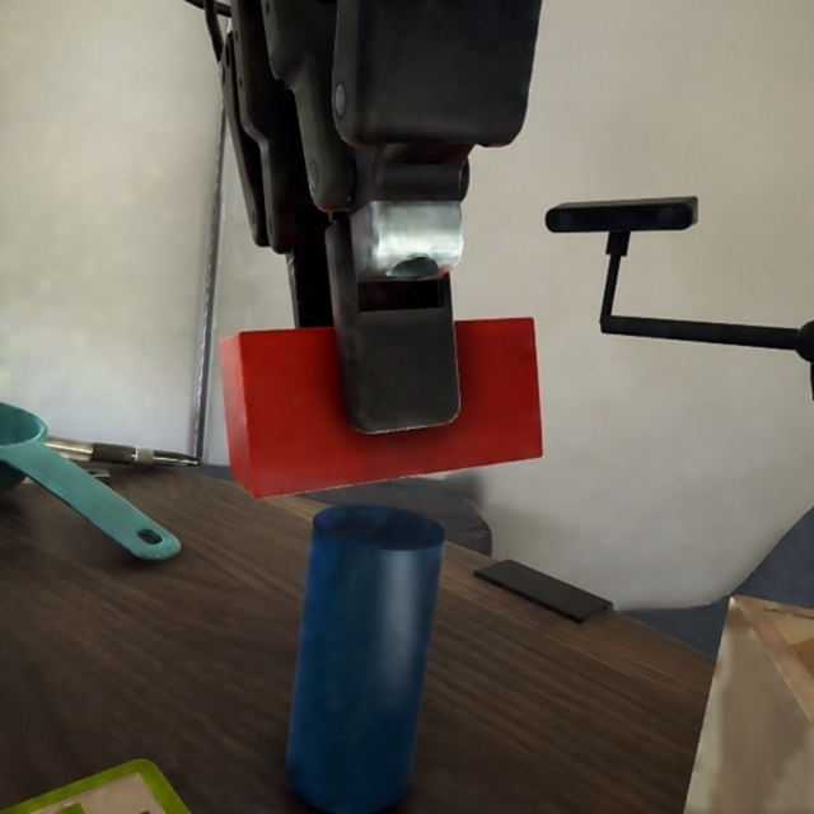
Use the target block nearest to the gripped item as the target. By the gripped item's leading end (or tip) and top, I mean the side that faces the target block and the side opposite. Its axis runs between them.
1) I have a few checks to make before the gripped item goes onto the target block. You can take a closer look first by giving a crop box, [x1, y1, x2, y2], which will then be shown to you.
[150, 290, 600, 740]
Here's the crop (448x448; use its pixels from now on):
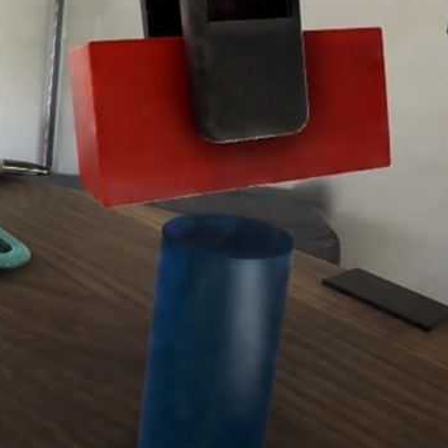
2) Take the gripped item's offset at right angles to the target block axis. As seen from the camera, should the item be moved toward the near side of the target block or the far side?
far
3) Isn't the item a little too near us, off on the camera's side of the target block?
Yes
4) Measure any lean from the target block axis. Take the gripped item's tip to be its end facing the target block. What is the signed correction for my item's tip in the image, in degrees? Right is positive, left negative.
-11°
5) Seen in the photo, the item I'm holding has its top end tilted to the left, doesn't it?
Yes
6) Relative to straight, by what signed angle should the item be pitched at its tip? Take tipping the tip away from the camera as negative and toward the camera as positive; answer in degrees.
-5°
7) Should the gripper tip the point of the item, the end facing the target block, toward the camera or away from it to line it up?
Away from it
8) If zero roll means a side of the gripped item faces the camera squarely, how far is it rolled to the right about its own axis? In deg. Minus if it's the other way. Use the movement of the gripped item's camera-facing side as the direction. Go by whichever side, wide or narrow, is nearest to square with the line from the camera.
+20
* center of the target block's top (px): (228, 233)
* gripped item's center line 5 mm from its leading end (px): (232, 153)
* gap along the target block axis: 1.38 cm
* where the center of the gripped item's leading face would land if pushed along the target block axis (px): (226, 238)
